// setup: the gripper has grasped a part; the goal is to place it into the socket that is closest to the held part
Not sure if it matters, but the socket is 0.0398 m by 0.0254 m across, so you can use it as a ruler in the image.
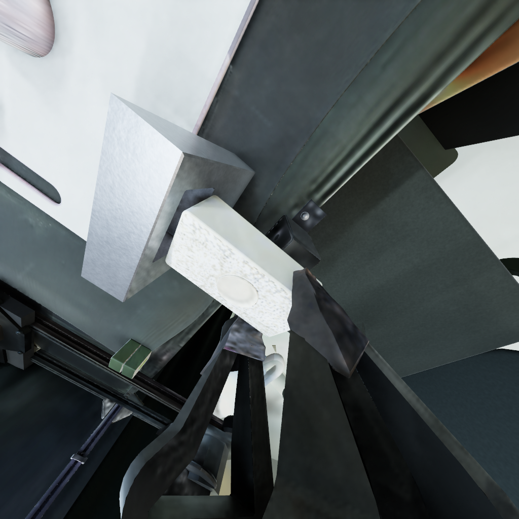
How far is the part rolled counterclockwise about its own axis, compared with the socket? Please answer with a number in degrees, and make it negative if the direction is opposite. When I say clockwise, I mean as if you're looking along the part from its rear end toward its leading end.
13
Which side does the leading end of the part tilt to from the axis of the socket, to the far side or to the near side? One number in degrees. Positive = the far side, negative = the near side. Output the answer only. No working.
-1
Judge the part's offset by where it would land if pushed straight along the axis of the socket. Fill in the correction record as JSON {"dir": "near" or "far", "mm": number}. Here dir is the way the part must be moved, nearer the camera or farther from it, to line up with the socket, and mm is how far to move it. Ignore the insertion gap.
{"dir": "far", "mm": 2.8}
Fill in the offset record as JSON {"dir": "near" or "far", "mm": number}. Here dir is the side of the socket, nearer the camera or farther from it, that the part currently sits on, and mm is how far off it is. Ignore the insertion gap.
{"dir": "near", "mm": 2.8}
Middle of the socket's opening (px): [184, 224]
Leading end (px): [187, 228]
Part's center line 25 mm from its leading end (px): [231, 261]
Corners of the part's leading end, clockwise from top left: [182, 208], [214, 192], [191, 240], [163, 262]
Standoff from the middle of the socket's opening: 3.3 mm
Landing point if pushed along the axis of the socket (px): [181, 224]
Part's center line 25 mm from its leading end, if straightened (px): [231, 261]
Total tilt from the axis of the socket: 1°
